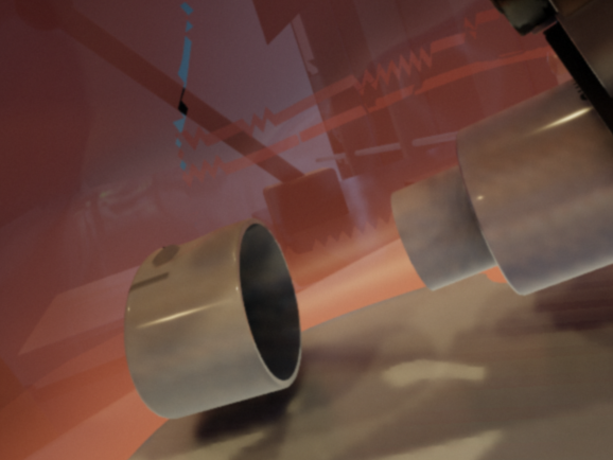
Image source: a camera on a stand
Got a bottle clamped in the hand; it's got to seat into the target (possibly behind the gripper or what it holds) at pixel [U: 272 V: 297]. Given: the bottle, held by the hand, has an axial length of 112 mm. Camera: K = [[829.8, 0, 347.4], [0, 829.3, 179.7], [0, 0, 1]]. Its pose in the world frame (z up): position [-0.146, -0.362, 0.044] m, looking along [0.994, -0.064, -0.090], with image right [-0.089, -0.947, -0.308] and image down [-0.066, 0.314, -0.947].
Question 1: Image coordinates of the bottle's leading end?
x=414, y=240
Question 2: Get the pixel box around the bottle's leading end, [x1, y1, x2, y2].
[390, 192, 436, 290]
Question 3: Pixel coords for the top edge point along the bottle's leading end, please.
x=394, y=191
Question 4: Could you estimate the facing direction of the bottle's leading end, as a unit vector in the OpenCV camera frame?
[-0.89, 0.39, 0.25]
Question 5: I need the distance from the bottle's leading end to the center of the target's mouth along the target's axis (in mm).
26.2 mm
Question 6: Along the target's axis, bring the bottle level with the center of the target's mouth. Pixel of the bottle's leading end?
x=269, y=286
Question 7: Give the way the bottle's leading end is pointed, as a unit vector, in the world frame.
[0.30, 0.95, -0.12]
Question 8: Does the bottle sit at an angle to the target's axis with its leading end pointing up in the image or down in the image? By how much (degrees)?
Down, 4.7 degrees
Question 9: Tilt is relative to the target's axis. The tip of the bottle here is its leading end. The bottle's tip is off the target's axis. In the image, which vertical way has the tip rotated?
Down
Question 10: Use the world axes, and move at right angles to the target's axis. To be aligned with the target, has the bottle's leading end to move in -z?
Yes
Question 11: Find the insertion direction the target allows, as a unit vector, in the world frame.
[0.15, 0.99, 0.00]
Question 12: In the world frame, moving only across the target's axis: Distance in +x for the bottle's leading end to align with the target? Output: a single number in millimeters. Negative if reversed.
-0.3
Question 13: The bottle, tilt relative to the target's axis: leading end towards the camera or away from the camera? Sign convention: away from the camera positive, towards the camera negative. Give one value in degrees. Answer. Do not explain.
10.4
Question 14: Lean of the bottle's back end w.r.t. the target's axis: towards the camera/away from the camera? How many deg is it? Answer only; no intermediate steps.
Towards, 10.4 degrees
